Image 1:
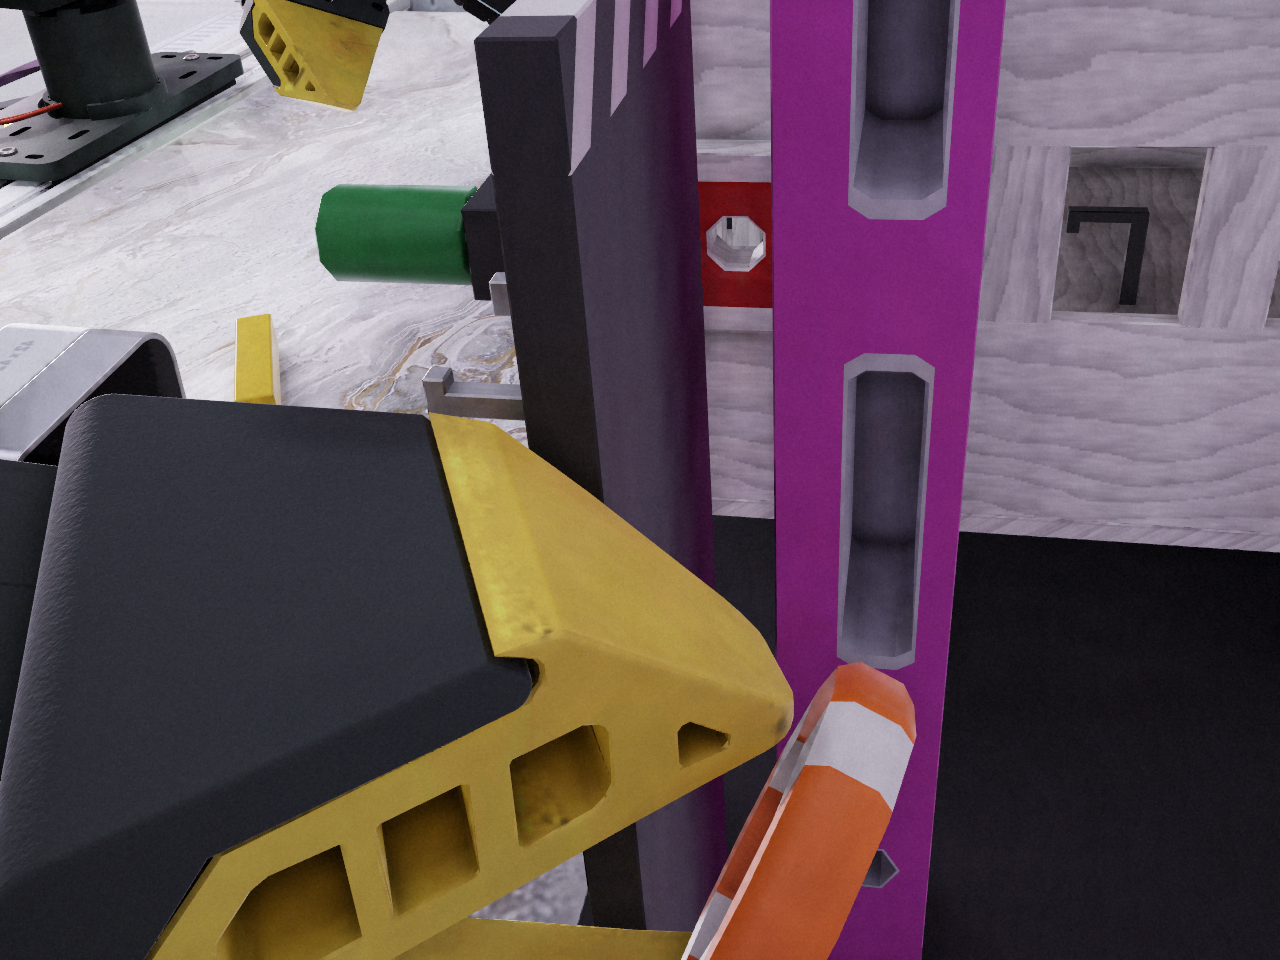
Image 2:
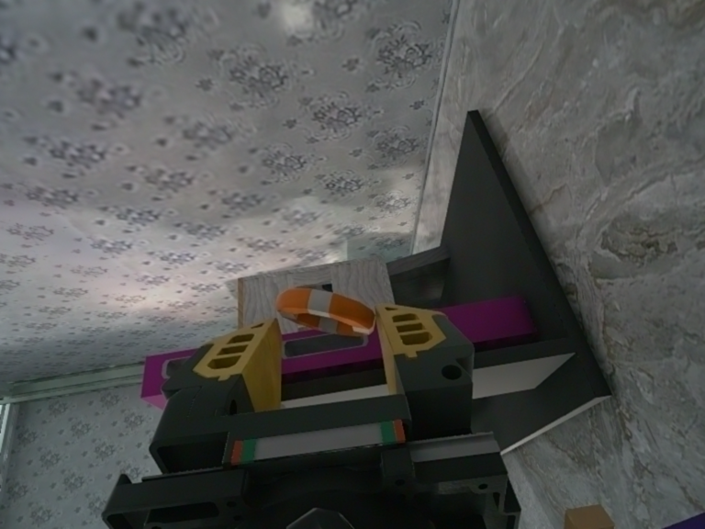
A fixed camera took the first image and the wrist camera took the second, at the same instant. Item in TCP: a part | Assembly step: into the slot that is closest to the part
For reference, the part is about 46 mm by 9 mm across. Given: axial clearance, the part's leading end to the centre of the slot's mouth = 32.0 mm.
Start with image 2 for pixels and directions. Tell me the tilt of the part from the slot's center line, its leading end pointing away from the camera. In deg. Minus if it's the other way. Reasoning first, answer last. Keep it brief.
Leading end at (330, 324)
30 mm back along its center line: (324, 309)
If it were straight, that would be at (323, 298)
The difference has a component of 10.9 px nearer to the camera
At about 1.94 px/mm, that's 10.9 / 1.94 = 5.6 mm
Its tail end leans asin(5.6 / 30) = 11° that way, so its leading end points further from the camera
So: 11

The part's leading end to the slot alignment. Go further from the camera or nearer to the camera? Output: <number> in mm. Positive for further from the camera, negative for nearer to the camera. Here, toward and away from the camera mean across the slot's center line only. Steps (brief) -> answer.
Image 2: leading end at (330, 324), slot at (323, 343)
Image 1: leading end at (838, 728), slot at (881, 524)
Let g be the gap along the axis, d the offset away from image 2's camera, and s the offset to the right in image 2
s ≈ 6.6 mm
In image 2 it looks 7.9 mm out along the axis: 0.39 g + 0.92 d - 0.03 s = 7.9
In image 1 it looks 24.7 mm out along the axis: 0.58 g - 0.14 d + 0.8 s = 24.7
Solving: g = 32.3 mm, d = -4.9 mm
So: 4.9

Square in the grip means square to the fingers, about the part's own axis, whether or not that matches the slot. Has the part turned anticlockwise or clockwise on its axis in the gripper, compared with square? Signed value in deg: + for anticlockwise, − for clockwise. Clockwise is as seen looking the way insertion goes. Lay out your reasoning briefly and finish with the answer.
Across its leading end, its midline runs from (314, 321) to (347, 328)
Square in the fingers, that would run from (314, 326) to (347, 322)
So it's rolled about 19° clockwise
So: -19

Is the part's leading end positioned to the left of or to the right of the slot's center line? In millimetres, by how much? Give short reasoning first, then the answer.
Leading end at (330, 324), slot at (323, 343)
Gap along the axis ≈ 32.0 mm
Pushed straight in, it lands at (336, 347)
Its miss has a component of 11.3 px to the right
Scale that way ≈ 1.71 px/mm
Offset = 11.3 / 1.71 = 6.6 mm
So: 6.6 mm right

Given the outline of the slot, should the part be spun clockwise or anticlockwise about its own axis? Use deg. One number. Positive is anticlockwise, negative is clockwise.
21

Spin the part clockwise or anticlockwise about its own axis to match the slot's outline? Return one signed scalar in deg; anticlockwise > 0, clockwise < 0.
21
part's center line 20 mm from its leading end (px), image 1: (790, 854)
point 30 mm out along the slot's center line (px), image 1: (871, 674)
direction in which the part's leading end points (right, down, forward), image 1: [0.38, -0.52, 0.76]
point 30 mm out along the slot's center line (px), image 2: (316, 322)
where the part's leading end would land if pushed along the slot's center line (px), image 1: (853, 565)

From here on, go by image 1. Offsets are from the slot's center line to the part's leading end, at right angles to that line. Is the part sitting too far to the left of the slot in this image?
Yes

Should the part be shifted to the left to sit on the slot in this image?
No
